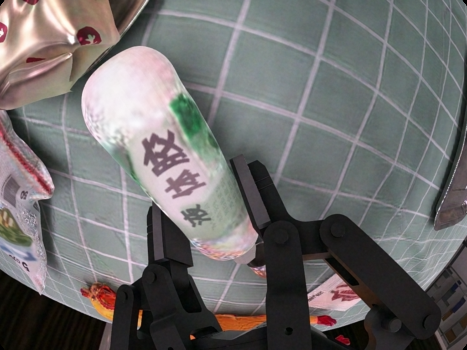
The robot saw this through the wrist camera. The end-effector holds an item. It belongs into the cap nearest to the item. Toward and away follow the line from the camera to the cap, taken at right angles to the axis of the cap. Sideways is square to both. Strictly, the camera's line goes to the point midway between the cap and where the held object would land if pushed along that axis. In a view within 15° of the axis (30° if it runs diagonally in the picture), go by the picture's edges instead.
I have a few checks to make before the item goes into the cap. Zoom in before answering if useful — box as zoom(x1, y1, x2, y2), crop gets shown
zoom(160, 130, 330, 300)
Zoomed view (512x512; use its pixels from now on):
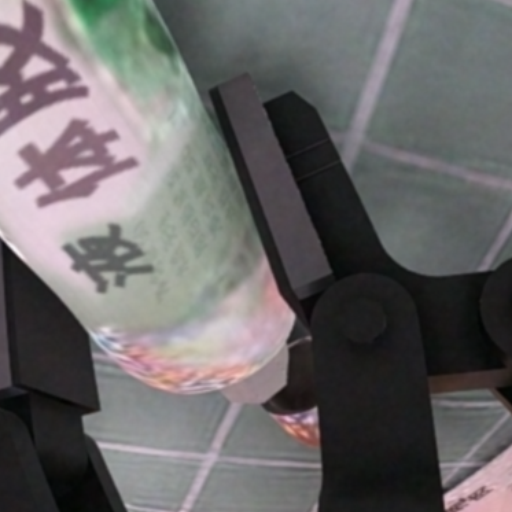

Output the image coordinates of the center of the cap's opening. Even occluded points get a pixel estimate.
(301, 375)

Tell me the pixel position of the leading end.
(255, 366)

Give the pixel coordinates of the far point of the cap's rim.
(283, 351)

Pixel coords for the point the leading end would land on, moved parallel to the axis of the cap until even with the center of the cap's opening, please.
(279, 398)

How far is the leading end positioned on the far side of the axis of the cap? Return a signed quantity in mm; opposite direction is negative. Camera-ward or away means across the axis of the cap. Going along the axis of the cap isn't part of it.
-2.1

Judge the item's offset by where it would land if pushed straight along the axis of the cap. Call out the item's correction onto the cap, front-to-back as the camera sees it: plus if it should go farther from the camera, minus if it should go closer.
+2.1 mm

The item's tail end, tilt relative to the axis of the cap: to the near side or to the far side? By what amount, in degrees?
near side, 9 degrees

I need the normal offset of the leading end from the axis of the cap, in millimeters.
7.4 mm
